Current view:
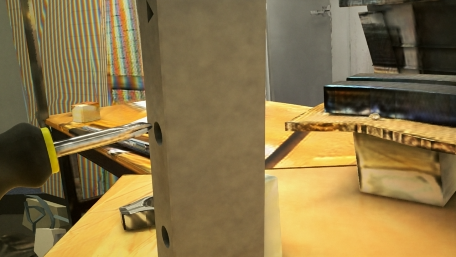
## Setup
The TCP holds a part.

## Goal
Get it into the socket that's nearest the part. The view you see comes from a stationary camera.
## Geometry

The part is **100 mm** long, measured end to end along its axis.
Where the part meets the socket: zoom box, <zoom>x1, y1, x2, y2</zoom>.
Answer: <zoom>80, 70, 200, 190</zoom>
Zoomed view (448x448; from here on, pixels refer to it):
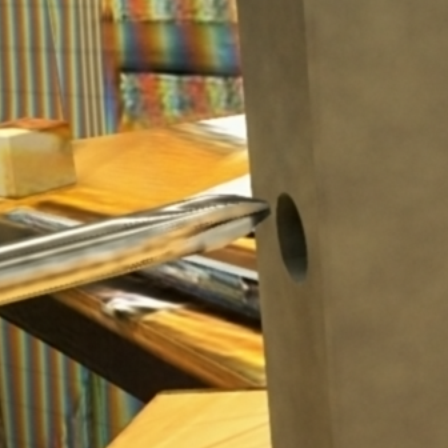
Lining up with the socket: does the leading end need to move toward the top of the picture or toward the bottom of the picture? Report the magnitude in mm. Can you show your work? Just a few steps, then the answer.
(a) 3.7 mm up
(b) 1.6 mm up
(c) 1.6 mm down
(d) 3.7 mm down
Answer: Leading end at [268, 207], socket at [291, 239]
Gap along the axis ≈ 2.6 mm
Pushed straight in, it lands at [292, 203]
Its miss has a component of 35.2 px toward the top of the picture
Scale that way ≈ 9.57 px/mm
Offset = 35.2 / 9.57 = 3.7 mm
Answer: d
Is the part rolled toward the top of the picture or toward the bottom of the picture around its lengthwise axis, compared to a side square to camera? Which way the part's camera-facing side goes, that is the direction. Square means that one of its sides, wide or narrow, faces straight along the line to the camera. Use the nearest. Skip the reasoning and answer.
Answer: Down
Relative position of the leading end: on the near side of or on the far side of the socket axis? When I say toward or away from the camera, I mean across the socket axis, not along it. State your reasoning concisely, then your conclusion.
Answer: Leading end at [268, 207], socket at [291, 239]
Gap along the axis ≈ 2.6 mm
Pushed straight in, it lands at [292, 203]
Its miss has a component of 7.6 px to the near side
Scale that way ≈ 2.74 px/mm
Offset = 7.6 / 2.74 = 2.8 mm
Answer: Near side
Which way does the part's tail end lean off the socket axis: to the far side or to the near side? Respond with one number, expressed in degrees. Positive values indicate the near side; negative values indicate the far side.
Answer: -1
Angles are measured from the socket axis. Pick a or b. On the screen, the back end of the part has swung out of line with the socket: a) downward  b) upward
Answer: a
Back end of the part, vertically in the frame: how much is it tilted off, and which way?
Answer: 4°, down
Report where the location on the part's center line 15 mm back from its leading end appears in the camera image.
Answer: [127, 243]
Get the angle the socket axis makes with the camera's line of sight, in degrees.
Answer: 74
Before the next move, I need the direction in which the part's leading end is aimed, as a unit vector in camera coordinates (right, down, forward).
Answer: [0.89, -0.24, 0.39]
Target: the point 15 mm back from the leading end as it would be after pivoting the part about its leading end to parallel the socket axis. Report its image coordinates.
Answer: [125, 232]
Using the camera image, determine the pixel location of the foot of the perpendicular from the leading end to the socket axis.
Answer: [268, 243]
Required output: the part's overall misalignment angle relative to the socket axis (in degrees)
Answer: 4
